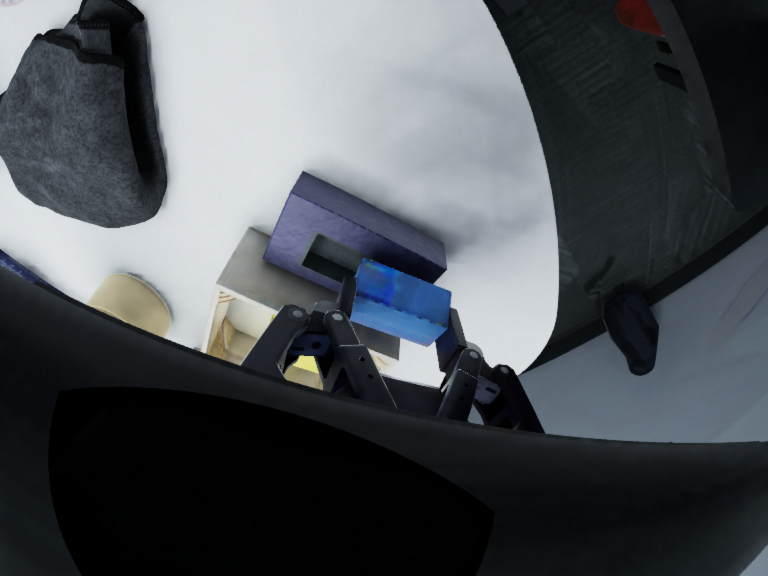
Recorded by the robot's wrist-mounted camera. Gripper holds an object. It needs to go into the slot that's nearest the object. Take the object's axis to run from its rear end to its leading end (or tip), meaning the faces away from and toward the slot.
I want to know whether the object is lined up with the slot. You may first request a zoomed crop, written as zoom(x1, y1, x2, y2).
zoom(270, 160, 560, 450)
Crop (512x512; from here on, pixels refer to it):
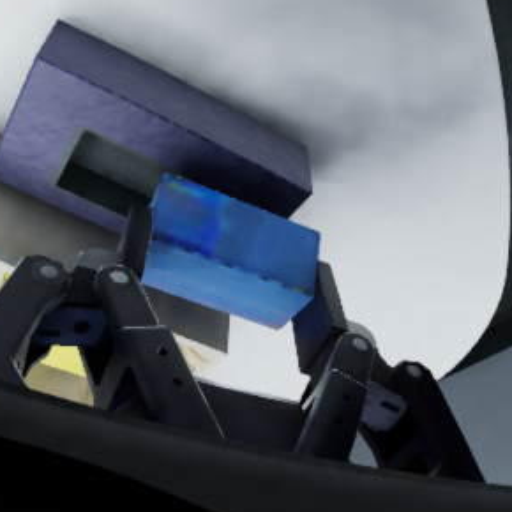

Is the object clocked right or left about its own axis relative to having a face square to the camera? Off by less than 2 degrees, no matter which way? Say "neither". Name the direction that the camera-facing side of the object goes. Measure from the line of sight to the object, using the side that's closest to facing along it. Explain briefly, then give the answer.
Across its leading end, its midline runs from (154, 194) to (304, 251)
Square to the camera, that would run from (151, 207) to (311, 240)
So it's rolled about 15° right
=> right

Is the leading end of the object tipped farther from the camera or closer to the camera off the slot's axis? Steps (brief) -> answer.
Leading end at (231, 224)
20 mm back along its center line: (221, 269)
If it were straight, that would be at (229, 265)
The difference has a component of 6.2 px farther from the camera
At about 1.99 px/mm, that's 6.2 / 1.99 = 3.1 mm
Its rear end leans asin(3.1 / 20) = 9° that way, so its leading end points closer to the camera
=> closer

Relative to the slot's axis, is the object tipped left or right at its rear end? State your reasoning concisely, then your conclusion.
Leading end at (231, 224)
20 mm back along its center line: (221, 269)
If it were straight, that would be at (229, 265)
The difference has a component of 6.8 px left
At about 2.94 px/mm, that's 6.8 / 2.94 = 2.3 mm
Its rear end leans asin(2.3 / 20) = 7° that way, so its leading end points right
=> left

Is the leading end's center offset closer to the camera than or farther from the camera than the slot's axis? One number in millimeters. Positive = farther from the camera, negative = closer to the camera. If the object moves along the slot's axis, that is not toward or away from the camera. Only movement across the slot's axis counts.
3.0

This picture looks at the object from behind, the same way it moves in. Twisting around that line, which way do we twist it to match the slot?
Clockwise.

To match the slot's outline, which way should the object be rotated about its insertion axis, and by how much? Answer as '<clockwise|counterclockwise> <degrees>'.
clockwise 9
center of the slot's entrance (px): (143, 192)
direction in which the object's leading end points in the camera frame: [0.19, -0.78, 0.60]
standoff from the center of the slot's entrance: 8.0 mm
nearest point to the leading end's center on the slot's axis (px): (140, 207)
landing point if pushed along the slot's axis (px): (231, 209)
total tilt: 11 degrees
